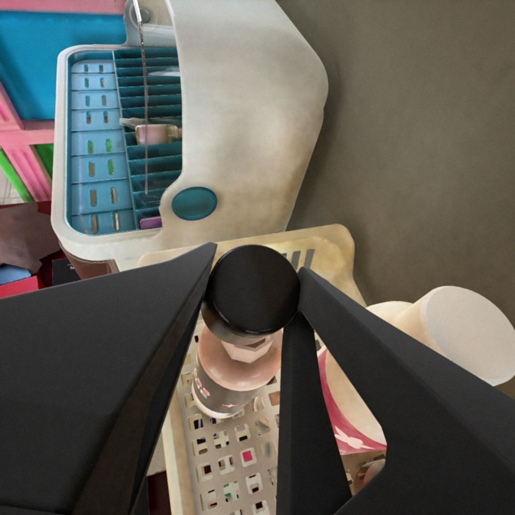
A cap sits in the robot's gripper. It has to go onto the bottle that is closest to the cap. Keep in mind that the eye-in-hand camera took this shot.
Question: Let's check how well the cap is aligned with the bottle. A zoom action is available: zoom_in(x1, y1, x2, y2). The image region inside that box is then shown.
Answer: zoom_in(140, 220, 300, 380)
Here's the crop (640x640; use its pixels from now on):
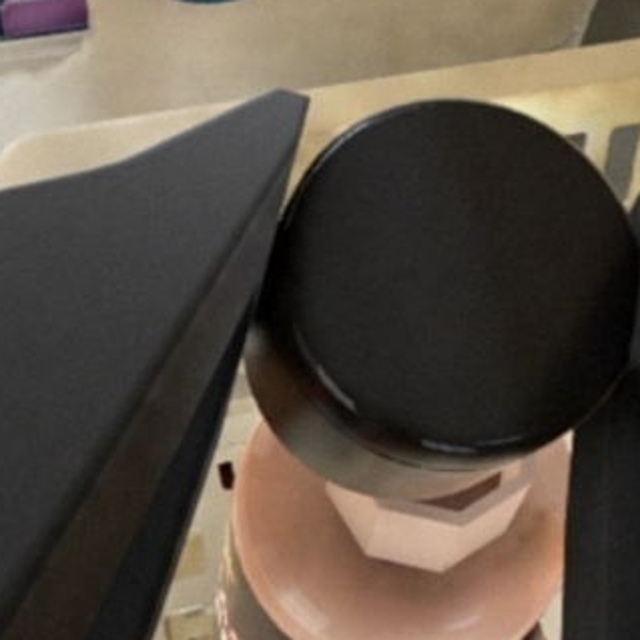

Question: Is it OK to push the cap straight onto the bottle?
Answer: Not yet. Swing the cap's upper end 7° left and 9° away from the camera, pivoting on its bottom. Move the cap 5.4 mm right and 4.9 mm away from the camera. Then guide it straight on.

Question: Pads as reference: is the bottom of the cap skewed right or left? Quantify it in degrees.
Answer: 0°

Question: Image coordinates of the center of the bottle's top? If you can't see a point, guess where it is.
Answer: (441, 421)

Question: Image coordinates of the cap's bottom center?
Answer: (404, 335)

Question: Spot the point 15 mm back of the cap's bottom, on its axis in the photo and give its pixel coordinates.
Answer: (441, 283)

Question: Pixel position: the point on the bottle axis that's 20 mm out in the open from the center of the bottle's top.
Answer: (470, 336)

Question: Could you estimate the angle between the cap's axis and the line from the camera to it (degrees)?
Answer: 18°

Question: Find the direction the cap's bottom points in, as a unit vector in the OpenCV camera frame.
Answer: [-0.23, 0.38, 0.90]

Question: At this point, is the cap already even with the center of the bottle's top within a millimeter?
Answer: No

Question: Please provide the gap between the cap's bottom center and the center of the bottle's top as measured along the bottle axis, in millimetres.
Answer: 26.6 mm

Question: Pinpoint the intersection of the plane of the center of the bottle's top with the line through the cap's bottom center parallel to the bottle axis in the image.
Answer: (376, 451)

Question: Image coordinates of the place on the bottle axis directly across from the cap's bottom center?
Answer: (481, 303)

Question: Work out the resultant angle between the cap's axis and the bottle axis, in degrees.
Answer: 12°
